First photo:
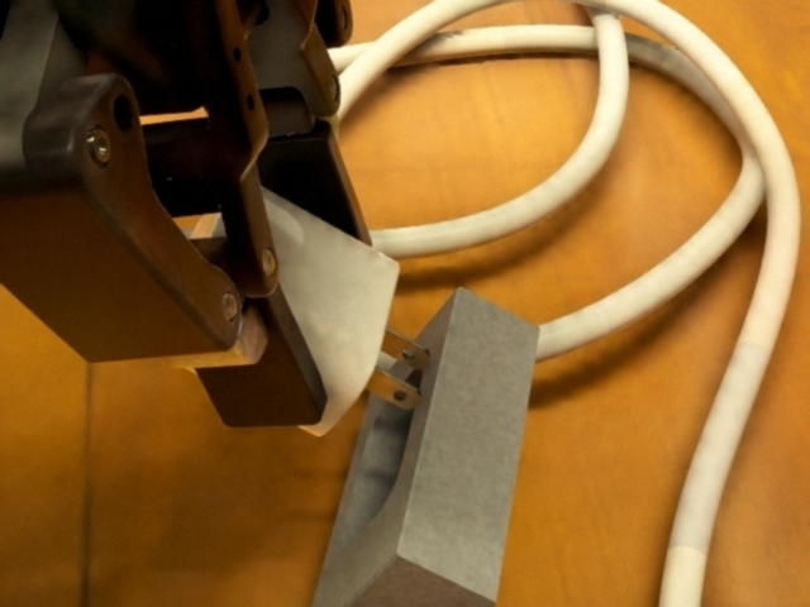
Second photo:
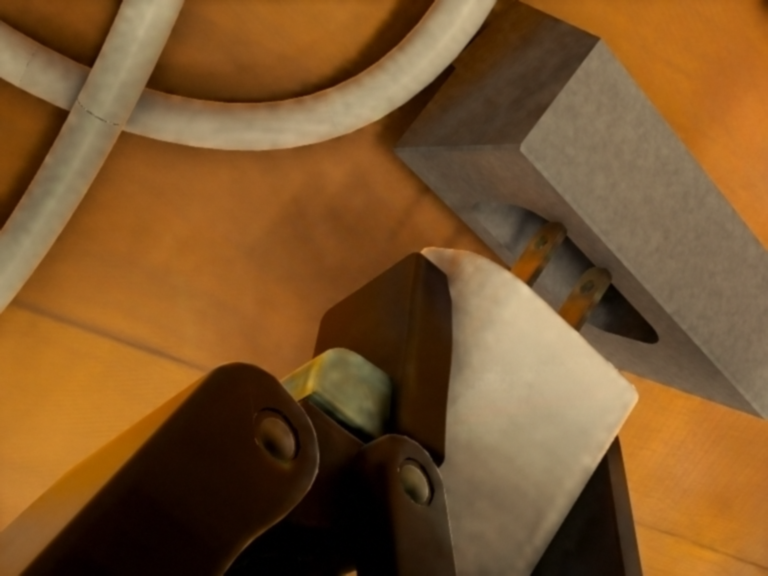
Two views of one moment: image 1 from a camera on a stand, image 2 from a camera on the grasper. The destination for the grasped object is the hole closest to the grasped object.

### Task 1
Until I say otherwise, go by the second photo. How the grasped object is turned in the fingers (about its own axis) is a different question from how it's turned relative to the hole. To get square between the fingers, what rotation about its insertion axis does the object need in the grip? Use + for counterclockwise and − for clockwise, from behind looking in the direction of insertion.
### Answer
-1.6°

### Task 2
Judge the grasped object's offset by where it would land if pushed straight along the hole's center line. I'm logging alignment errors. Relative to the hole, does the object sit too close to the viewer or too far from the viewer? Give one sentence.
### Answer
It sits too close to the viewer.

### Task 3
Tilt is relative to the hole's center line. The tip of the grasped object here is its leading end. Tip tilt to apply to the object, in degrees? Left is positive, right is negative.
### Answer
-2.3°

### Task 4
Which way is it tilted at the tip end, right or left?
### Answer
left

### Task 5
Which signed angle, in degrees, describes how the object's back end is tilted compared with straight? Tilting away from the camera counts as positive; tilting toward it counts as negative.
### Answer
-1.5°

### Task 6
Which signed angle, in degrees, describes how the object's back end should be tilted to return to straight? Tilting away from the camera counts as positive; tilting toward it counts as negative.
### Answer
+1.5°
